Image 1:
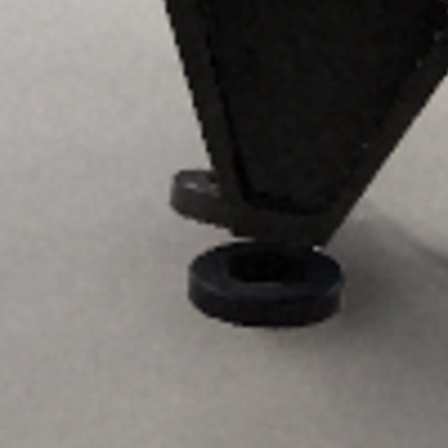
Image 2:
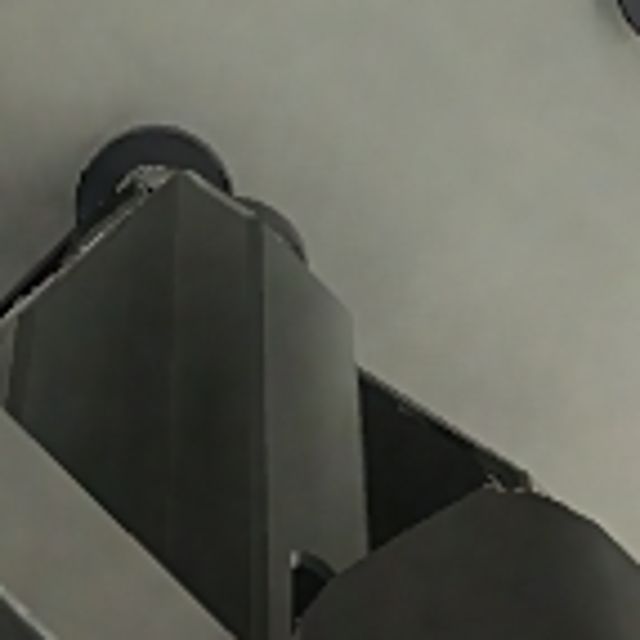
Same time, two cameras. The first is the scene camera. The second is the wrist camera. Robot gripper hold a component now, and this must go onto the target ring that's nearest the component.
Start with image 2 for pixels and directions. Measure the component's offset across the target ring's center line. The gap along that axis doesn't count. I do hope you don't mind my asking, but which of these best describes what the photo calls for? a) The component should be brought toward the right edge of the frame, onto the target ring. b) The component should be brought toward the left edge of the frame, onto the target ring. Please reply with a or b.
b
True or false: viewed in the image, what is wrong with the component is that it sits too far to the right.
True
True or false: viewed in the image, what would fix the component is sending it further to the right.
False
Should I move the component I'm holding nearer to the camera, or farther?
I should move it nearer.
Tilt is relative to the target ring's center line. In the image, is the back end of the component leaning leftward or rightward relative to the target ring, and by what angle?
Rightward, 7°
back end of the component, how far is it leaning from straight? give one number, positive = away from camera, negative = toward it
+11°
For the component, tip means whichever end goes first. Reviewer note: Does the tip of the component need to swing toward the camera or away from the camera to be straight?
The tip needs to swing 11° away from the camera.
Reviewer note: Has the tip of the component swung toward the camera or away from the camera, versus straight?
The tip has swung 11° toward the camera.
